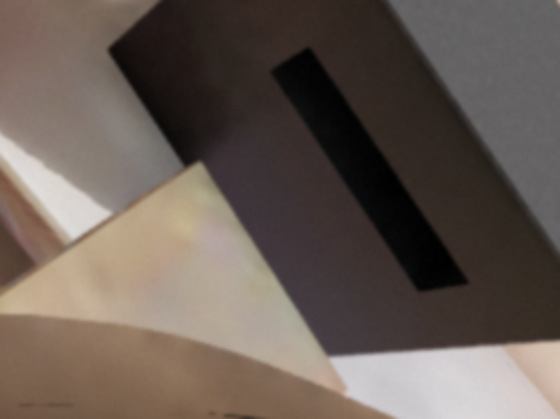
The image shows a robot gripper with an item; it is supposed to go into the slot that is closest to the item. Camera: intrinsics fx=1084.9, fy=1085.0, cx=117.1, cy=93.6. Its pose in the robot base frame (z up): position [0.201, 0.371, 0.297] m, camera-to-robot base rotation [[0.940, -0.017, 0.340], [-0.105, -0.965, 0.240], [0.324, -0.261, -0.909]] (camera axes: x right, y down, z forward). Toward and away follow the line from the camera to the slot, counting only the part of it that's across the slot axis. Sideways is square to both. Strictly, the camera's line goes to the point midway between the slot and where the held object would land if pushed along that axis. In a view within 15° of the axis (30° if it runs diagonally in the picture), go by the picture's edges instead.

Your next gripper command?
Swing the item's back end 5 degrees to the far side, pivoting on its leading end. Shift the item 3.2 mm toward the top of the picture. Then guide it straight in.
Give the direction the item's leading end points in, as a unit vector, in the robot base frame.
[0.87, 0.48, -0.09]
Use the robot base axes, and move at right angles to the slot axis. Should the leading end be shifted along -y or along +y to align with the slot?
+y
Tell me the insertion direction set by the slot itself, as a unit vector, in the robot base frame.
[0.87, 0.50, 0.00]
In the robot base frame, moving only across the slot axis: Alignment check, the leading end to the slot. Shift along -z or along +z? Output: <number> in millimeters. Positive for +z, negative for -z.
-0.8
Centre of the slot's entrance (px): (365,172)
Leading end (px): (258,279)
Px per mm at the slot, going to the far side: 2.7
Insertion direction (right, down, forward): [0.76, -0.49, 0.41]
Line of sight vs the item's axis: 60 degrees
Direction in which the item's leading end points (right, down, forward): [0.74, -0.46, 0.50]
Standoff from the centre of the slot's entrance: 33.3 mm
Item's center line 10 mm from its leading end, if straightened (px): (219,309)
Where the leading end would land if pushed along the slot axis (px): (376,185)
